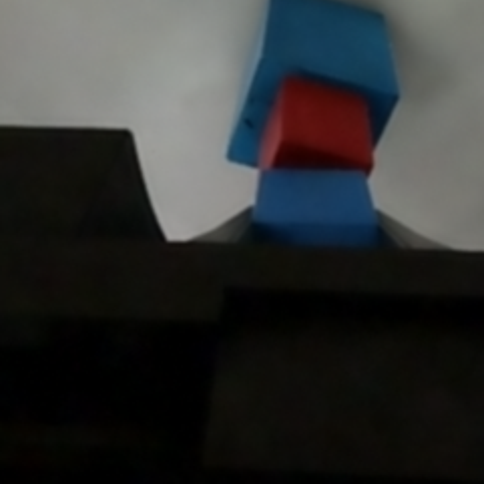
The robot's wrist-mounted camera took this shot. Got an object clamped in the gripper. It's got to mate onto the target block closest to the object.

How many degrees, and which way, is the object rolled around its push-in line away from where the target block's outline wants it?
18° counterclockwise.

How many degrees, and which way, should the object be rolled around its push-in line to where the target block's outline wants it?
18° clockwise.

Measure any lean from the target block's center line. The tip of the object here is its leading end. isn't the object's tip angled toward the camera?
no
